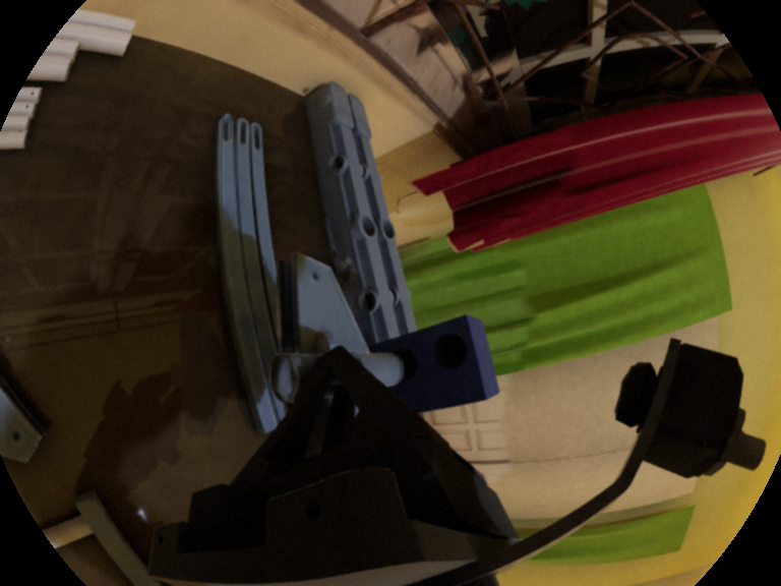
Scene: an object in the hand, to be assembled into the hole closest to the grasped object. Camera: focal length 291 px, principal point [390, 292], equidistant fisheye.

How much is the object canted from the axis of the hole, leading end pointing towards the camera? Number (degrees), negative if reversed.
-1

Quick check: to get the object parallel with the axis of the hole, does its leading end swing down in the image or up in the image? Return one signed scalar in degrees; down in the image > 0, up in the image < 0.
3

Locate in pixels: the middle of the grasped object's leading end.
[389, 369]

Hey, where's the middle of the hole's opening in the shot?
[401, 364]

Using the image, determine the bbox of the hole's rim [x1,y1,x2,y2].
[388, 347, 416, 380]

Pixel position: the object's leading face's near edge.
[404, 369]

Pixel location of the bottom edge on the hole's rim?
[402, 380]

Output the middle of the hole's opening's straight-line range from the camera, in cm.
21.4 cm

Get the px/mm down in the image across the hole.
1.4

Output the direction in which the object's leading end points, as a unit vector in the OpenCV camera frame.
[0.54, 0.15, 0.83]

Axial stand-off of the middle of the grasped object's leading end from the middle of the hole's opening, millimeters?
16.1 mm

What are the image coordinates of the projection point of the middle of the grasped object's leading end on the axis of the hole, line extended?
[389, 364]

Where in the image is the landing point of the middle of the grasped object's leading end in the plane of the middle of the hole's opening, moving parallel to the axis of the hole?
[402, 369]

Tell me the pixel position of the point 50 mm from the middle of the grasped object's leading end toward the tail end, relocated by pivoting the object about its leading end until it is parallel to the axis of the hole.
[339, 369]

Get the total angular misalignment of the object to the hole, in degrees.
3°
